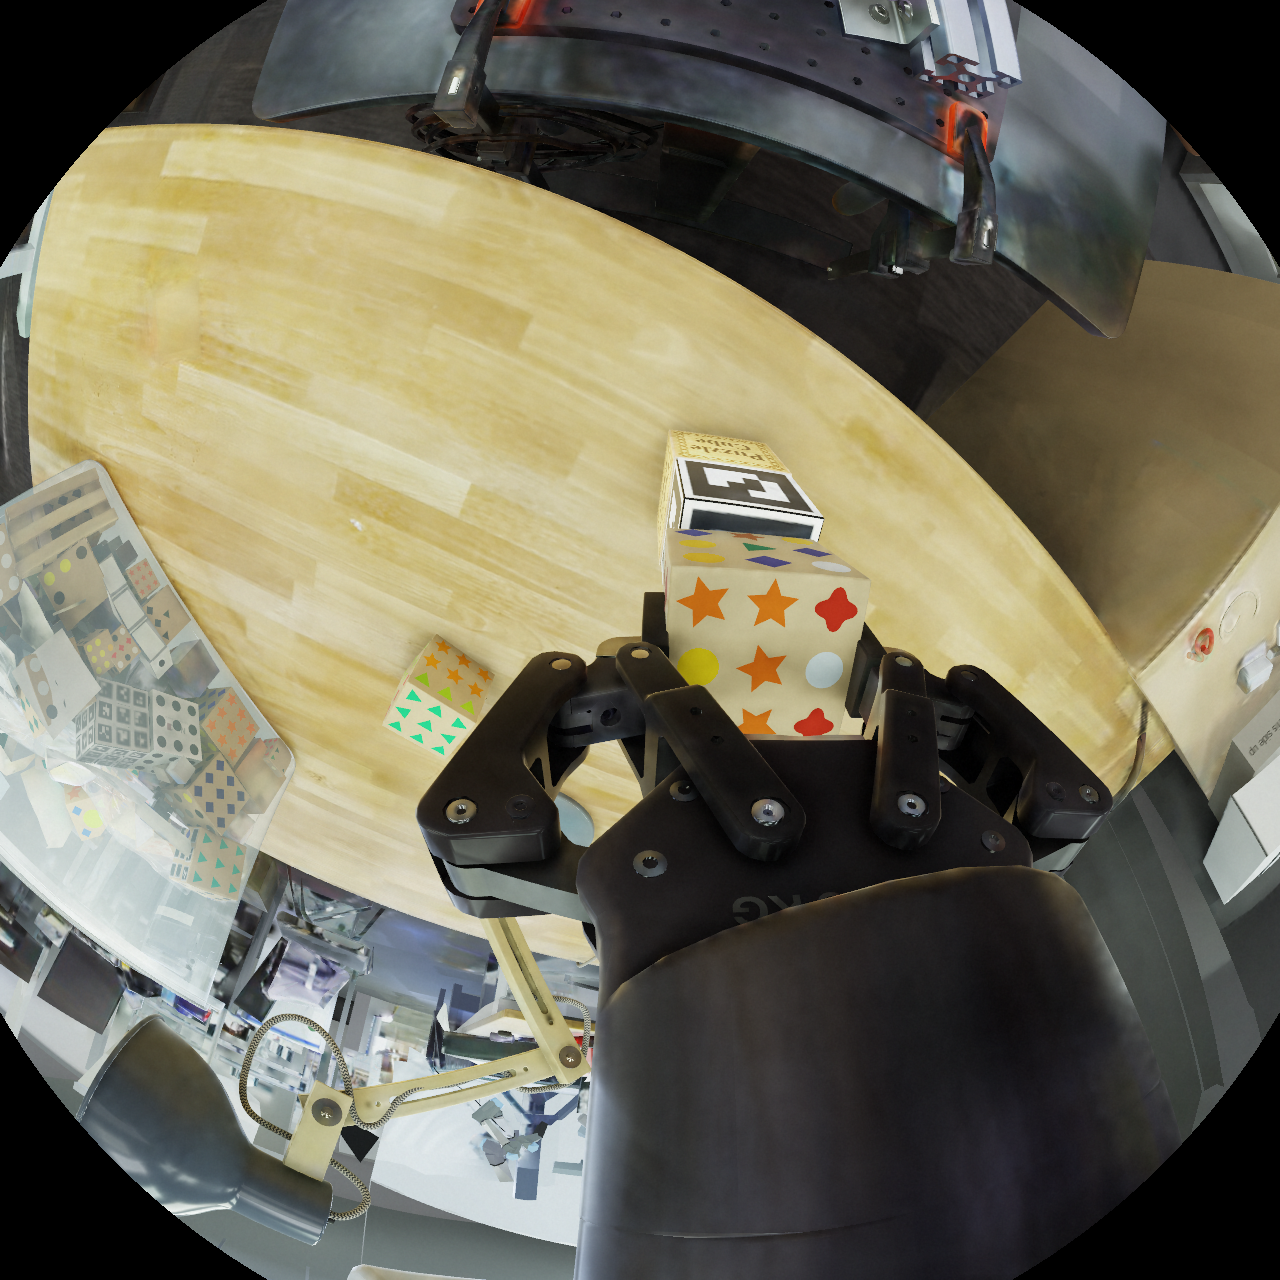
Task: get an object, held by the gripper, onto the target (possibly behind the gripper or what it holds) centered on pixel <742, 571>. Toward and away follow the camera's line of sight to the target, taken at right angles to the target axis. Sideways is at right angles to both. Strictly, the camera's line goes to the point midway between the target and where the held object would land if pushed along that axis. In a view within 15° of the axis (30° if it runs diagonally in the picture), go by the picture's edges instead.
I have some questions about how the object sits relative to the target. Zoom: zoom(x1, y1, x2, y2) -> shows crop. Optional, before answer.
zoom(550, 440, 890, 780)
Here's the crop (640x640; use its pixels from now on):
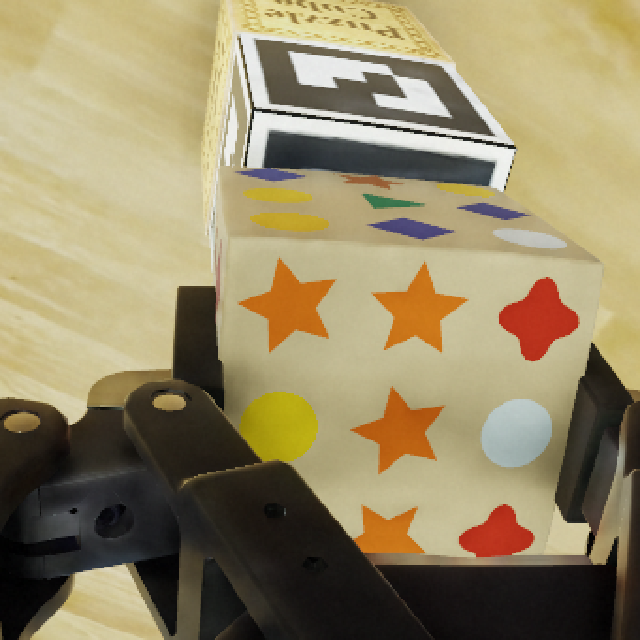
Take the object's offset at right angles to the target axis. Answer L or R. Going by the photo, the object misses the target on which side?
L
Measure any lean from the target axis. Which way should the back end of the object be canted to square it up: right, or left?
It should be canted left.
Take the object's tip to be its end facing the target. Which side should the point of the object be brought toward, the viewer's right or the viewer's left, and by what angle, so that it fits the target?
The viewer's right, 4°
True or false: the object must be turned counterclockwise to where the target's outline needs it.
False
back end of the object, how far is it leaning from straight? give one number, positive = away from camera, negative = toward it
-14°
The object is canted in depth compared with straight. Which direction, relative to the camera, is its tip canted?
Away from the camera
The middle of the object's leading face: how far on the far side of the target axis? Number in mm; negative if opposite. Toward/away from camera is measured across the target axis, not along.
+6.8
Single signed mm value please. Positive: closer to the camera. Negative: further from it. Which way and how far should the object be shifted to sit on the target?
6.8
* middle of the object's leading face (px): (348, 311)
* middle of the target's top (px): (362, 248)
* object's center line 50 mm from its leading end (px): (393, 411)
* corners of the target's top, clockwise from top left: (250, 108), (519, 146), (452, 367), (214, 345)
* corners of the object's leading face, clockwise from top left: (218, 164), (499, 186), (460, 442), (202, 430)
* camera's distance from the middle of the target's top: 20.3 cm
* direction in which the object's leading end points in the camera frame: [0.03, -0.38, 0.93]
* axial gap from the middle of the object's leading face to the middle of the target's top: 11.2 mm
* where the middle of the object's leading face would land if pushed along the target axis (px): (341, 283)
